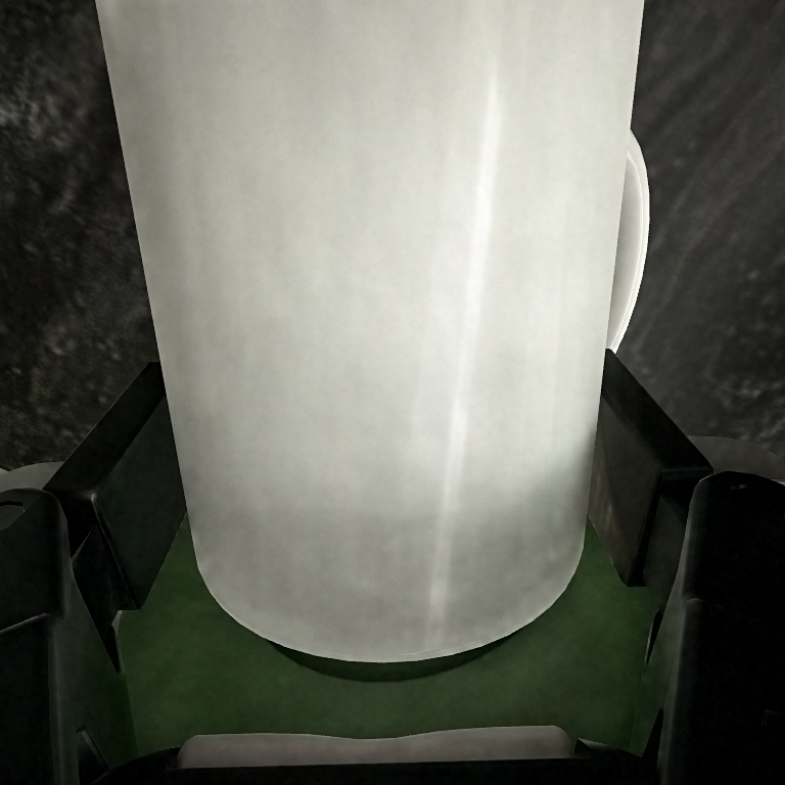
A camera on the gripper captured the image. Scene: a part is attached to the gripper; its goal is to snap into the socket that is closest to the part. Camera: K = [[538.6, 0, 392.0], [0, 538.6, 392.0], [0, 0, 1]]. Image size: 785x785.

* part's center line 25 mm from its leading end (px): [385, 403]
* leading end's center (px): [389, 525]
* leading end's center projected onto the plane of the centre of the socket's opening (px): [400, 567]
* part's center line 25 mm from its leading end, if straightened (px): [362, 417]
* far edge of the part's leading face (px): [367, 449]

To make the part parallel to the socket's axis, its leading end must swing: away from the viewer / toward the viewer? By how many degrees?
9 degrees away

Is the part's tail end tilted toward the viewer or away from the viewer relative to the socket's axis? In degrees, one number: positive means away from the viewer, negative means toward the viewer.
9

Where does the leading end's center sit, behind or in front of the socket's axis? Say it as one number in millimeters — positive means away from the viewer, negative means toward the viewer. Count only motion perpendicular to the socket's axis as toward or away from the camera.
-11.7
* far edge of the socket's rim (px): [376, 437]
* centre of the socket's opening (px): [399, 525]
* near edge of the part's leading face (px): [430, 667]
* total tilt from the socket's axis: 14 degrees
